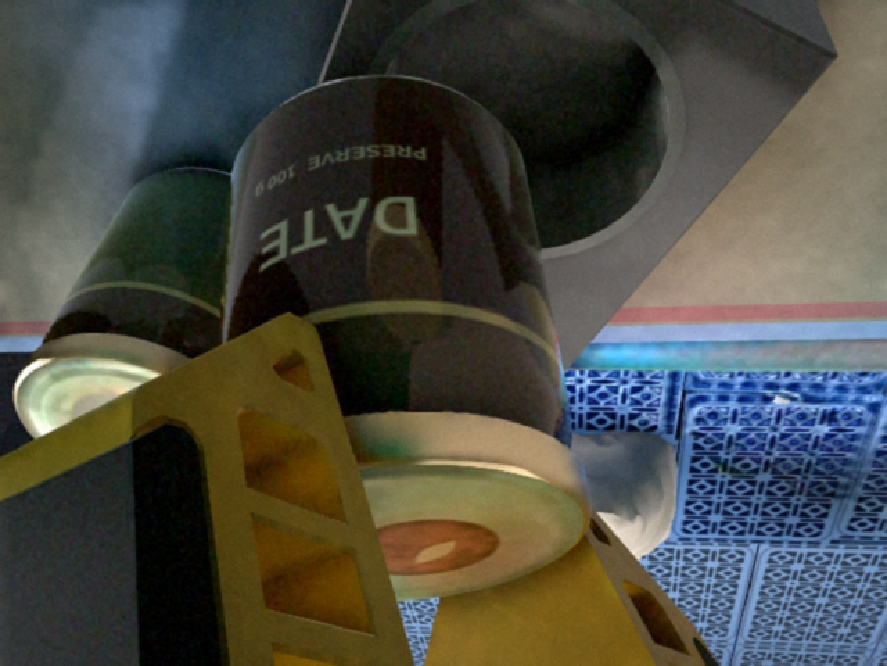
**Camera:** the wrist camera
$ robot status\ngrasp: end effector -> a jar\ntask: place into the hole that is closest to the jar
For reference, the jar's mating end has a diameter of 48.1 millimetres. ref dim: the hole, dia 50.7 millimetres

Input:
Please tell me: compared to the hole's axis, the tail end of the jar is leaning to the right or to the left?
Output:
right
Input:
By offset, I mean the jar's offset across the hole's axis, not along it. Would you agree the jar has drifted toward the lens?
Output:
No
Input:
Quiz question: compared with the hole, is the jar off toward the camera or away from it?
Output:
Away from it
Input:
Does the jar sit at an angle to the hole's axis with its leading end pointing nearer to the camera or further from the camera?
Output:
nearer
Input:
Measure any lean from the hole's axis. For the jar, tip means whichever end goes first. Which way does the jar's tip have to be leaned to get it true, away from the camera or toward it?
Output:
Away
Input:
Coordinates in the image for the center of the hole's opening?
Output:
(518, 138)
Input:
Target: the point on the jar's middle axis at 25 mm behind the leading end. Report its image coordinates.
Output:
(386, 299)
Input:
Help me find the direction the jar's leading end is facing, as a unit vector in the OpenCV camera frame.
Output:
[-0.08, -0.82, 0.56]
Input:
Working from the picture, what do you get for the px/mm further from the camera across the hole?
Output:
5.0
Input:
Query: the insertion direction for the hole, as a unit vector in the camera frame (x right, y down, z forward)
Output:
[0.11, -0.72, 0.68]
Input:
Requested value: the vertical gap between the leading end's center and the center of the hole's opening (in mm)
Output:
11.9
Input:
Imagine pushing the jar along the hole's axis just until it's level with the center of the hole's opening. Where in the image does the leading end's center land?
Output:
(390, 139)
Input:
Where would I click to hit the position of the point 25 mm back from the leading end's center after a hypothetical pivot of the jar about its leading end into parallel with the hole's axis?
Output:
(352, 281)
